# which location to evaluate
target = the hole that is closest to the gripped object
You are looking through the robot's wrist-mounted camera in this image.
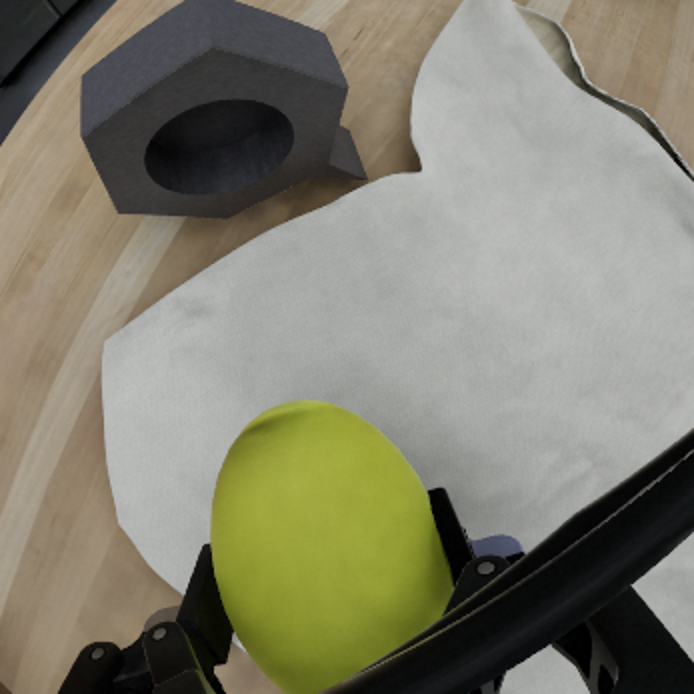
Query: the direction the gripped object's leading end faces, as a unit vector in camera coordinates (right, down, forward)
[-0.28, -0.95, 0.12]
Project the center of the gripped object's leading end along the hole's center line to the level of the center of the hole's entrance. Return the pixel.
(217, 130)
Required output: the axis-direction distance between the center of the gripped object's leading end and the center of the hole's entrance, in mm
108 mm
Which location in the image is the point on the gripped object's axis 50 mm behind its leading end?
(329, 555)
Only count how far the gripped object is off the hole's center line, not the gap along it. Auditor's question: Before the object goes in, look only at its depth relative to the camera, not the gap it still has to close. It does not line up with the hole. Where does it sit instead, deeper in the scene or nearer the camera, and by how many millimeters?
Nearer the camera, 14 mm
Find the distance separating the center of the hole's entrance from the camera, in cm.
20.7 cm
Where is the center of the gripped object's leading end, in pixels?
(283, 402)
